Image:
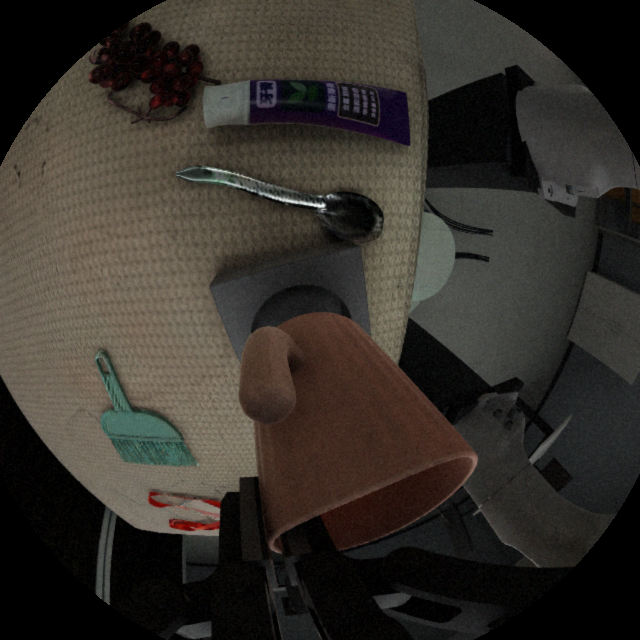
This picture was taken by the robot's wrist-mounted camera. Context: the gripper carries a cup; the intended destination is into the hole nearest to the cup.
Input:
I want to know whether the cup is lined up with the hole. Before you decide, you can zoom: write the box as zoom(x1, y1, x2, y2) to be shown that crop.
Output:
zoom(120, 250, 490, 620)
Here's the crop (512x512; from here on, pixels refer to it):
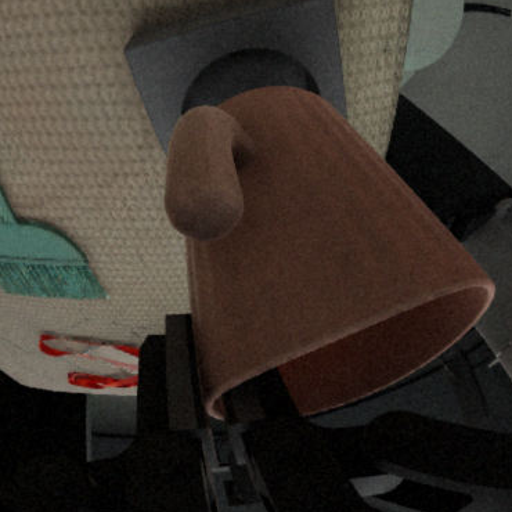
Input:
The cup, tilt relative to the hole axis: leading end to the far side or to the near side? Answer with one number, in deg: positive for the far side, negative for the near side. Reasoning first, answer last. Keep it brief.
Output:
If it were straight, the cup would be seen about 38° from end-on
It's seen about 39° from end-on
Its back end leans 39 - 38 = 1° to the far side, so its leading end points to the near side
So: -1
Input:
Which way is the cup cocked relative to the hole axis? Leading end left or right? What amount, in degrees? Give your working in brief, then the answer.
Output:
Leading end at (268, 162)
50 mm back along its center line: (305, 248)
If it were straight, that would be at (301, 248)
The difference has a component of 3.2 px right
At about 3.04 px/mm, that's 3.2 / 3.04 = 1.1 mm
Its back end leans asin(1.1 / 50) = 1° that way, so its leading end points left
So: 1° left
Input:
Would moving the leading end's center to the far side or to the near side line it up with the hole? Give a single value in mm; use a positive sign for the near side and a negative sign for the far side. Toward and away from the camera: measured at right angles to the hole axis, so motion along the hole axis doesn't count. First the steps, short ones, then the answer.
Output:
Leading end at (268, 162), hole at (253, 117)
Gap along the axis ≈ 39.0 mm
Pushed straight in, it lands at (252, 119)
Its miss has a component of 1.9 px to the far side
Scale that way ≈ 1.61 px/mm
Offset = 1.9 / 1.61 = 1.2 mm
So: 1.2
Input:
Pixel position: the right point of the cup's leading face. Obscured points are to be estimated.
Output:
(344, 131)
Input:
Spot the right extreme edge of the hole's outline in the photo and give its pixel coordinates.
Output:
(320, 92)
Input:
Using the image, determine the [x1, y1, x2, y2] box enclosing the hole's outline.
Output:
[181, 48, 321, 174]
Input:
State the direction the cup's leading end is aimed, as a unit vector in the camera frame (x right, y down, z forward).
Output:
[-0.26, -0.42, 0.87]
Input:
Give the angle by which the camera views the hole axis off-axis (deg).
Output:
30
